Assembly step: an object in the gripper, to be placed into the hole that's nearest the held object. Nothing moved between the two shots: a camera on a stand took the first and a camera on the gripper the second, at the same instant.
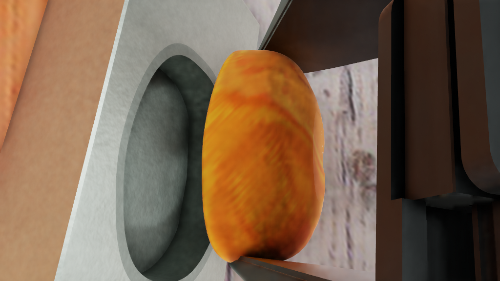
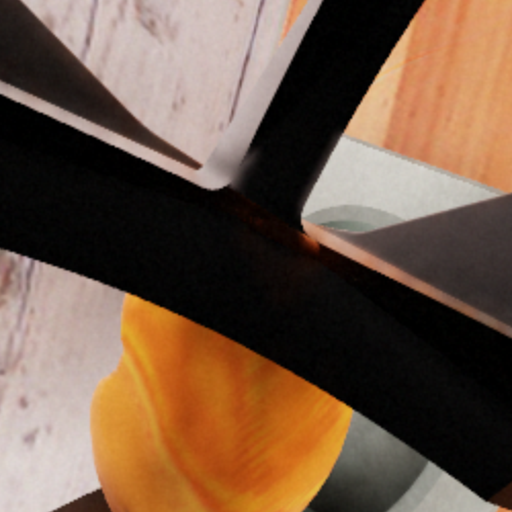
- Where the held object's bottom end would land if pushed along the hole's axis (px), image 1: (197, 154)

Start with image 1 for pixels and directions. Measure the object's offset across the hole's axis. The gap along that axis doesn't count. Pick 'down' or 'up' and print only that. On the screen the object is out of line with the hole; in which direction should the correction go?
down

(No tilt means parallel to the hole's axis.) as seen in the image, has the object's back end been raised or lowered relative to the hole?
it's been raised.

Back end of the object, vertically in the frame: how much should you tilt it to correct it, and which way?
2°, down
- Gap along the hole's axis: 16 mm
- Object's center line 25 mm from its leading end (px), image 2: (139, 394)

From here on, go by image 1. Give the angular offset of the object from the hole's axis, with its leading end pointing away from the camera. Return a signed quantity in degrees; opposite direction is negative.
1

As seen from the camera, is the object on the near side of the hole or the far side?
far
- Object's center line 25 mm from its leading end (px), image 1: (320, 154)
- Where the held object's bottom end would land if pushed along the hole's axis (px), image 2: (282, 377)
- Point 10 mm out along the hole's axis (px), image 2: (294, 376)
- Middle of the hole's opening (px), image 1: (182, 167)
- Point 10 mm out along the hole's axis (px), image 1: (211, 168)
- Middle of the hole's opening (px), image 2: (319, 374)
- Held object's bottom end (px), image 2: (239, 380)
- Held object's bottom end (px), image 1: (241, 155)
